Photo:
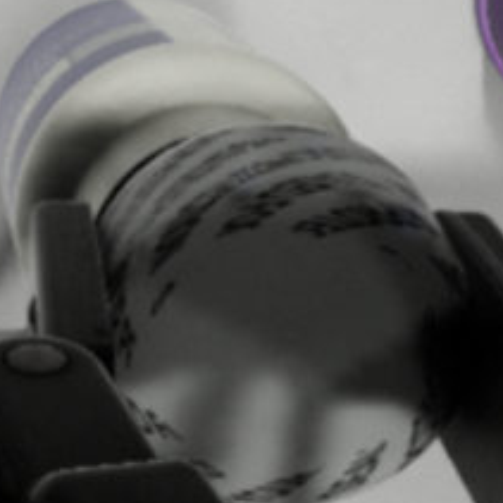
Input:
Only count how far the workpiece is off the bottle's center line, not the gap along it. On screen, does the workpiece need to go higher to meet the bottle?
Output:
No
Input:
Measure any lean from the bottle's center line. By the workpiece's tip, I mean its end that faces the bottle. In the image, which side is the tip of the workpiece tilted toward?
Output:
Right
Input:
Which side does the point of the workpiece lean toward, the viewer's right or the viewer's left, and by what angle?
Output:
The viewer's right, 3°
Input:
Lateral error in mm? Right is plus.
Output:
2.2 mm
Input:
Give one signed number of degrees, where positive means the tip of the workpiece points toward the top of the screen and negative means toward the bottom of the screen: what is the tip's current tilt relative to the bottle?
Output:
13
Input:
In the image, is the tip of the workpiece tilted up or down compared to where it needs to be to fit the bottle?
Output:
up
